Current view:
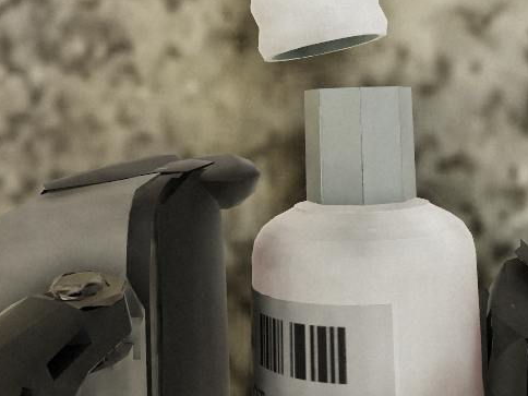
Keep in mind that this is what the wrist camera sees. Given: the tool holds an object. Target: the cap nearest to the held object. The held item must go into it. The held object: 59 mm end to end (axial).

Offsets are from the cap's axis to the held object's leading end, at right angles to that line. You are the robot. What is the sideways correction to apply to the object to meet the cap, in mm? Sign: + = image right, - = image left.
-3.5 mm
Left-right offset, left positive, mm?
-3.5 mm
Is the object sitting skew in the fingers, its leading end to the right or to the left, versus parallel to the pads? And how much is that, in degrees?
right, 1°
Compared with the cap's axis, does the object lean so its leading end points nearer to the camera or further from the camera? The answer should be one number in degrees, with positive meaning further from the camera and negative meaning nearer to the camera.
-1
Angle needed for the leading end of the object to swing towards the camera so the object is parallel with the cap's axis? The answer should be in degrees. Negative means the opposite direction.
-1
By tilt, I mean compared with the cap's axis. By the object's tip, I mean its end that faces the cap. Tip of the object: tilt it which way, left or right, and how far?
10° to the left
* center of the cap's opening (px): (325, 47)
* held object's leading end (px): (357, 89)
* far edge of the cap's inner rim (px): (327, 52)
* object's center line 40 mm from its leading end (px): (367, 373)
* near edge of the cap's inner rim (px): (323, 41)
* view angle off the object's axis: 88°
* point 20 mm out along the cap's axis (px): (352, 174)
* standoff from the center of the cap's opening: 7.6 mm
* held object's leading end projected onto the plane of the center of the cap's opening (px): (347, 40)
